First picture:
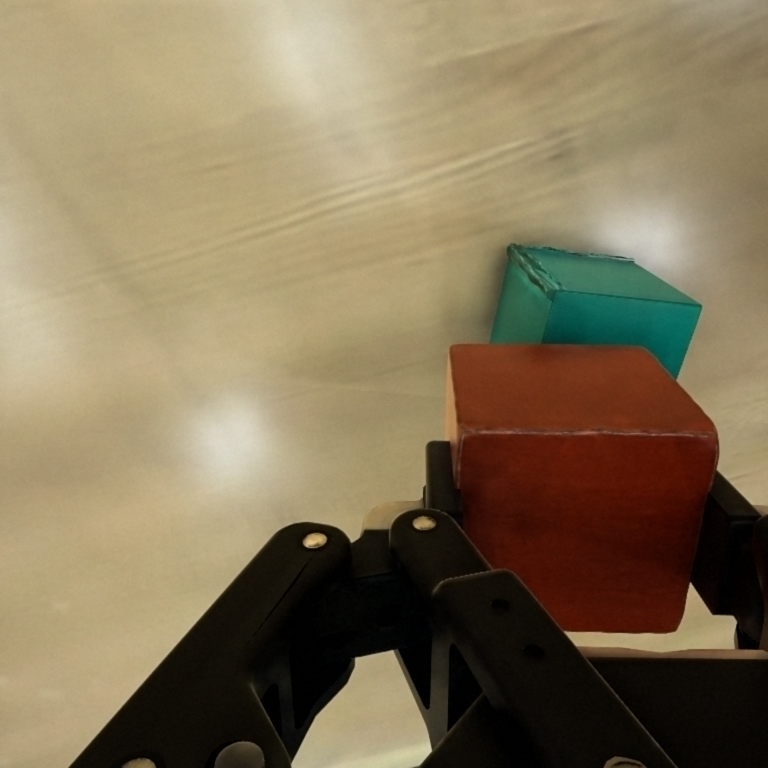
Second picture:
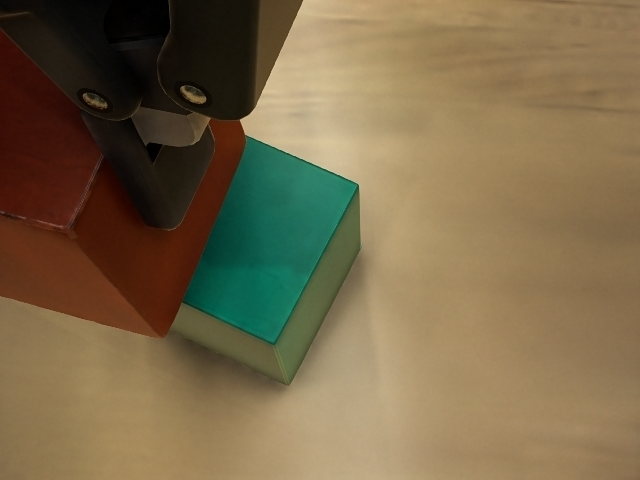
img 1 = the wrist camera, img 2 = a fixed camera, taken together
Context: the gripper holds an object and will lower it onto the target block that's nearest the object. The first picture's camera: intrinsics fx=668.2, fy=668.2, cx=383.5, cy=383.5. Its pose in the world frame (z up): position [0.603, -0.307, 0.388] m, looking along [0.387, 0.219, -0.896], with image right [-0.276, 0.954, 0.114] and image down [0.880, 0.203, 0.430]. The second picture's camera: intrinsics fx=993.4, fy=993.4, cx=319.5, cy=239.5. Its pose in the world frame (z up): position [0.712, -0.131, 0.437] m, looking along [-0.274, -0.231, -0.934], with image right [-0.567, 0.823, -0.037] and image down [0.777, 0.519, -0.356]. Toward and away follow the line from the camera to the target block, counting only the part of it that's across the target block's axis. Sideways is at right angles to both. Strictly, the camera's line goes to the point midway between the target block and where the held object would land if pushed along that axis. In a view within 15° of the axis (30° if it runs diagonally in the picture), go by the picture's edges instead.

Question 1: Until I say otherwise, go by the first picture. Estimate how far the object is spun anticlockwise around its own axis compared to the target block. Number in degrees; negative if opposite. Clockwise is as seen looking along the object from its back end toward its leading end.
8

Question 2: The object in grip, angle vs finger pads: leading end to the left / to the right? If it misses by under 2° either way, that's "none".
none

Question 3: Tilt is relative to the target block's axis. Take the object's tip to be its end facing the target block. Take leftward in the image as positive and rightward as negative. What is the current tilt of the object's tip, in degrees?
-5°

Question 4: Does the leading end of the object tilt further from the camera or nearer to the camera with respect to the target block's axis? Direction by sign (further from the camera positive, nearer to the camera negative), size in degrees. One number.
8

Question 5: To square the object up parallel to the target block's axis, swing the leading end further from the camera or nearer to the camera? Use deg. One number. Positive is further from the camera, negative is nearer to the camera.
-8
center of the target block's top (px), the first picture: (606, 370)
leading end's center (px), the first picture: (537, 429)
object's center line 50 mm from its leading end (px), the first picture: (577, 540)
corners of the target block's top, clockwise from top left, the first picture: (551, 287), (705, 304), (656, 442), (514, 432)
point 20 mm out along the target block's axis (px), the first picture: (638, 401)
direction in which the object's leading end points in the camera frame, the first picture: [0.04, -0.39, 0.92]
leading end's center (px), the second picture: (108, 213)
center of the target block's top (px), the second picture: (232, 222)
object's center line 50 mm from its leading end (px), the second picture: (7, 85)
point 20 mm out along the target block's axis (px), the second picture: (221, 188)
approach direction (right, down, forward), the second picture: [0.04, 0.36, 0.93]
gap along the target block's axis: 12.8 mm
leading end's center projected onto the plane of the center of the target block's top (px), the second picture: (121, 234)
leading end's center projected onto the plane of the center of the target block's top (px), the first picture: (522, 407)

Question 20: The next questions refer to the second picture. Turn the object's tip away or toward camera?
away
